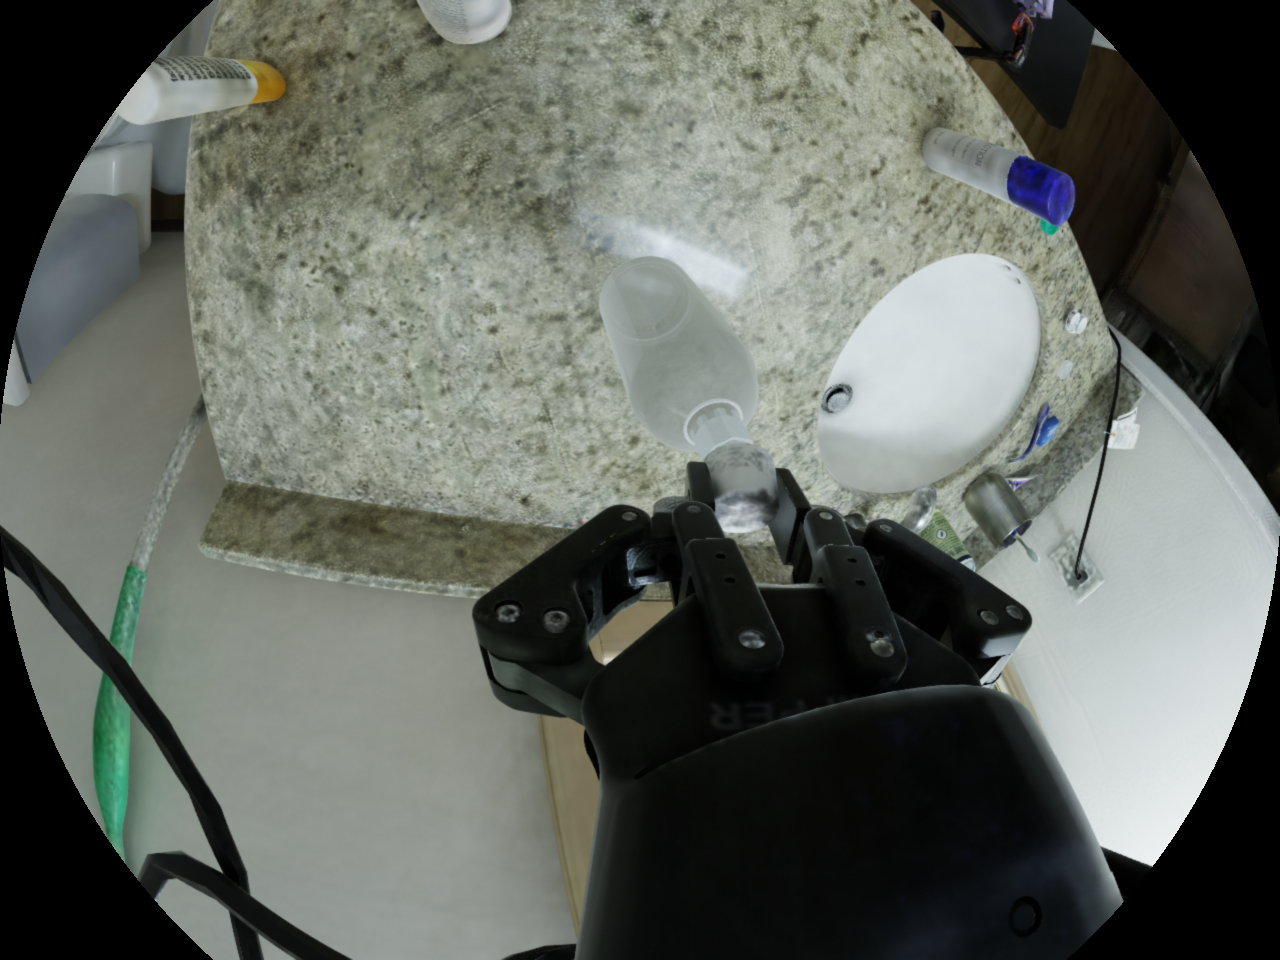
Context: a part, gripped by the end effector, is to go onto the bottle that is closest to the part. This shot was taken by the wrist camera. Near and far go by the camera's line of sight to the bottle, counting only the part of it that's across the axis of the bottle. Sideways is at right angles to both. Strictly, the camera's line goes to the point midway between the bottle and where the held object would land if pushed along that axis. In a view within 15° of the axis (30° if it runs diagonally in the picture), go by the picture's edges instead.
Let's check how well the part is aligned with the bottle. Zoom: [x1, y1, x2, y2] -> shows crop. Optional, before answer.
[660, 380, 820, 540]
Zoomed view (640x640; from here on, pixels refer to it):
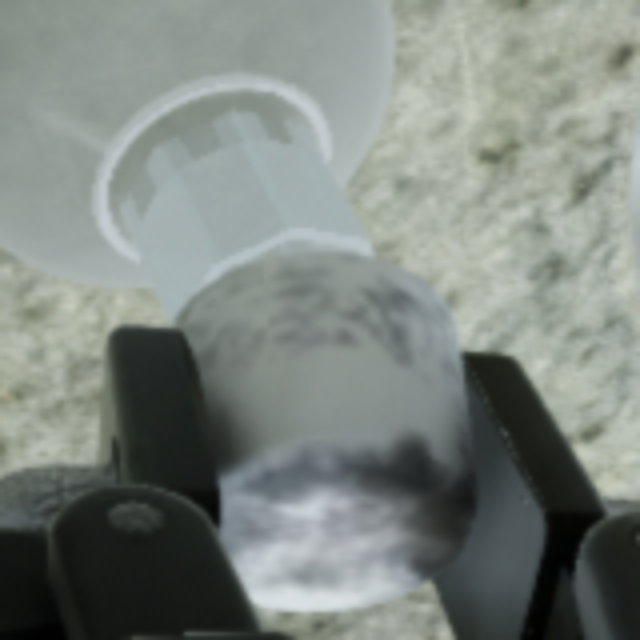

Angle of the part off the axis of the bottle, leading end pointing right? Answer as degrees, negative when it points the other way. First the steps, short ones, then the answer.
Leading end at [312, 349]
20 mm back along its center line: [325, 522]
If it were straight, that would be at [387, 503]
The difference has a component of 64.1 px left
At about 11.03 px/mm, that's 64.1 / 11.03 = 5.8 mm
Its rear end leans asin(5.8 / 20) = 17° that way, so its leading end points right
Answer: 17

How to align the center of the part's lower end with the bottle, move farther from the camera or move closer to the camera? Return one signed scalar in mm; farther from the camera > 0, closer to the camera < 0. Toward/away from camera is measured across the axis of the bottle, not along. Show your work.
Leading end at [312, 349], bottle at [282, 313]
Gap along the axis ≈ 8.1 mm
Pushed straight on, it lands at [283, 293]
Its miss has a component of 17.1 px closer to the camera
Scale that way ≈ 6.51 px/mm
Offset = 17.1 / 6.51 = 2.6 mm
Answer: 2.6
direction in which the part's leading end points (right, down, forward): [0.07, -0.80, 0.60]
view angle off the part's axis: 52°
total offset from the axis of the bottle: 2.8 mm
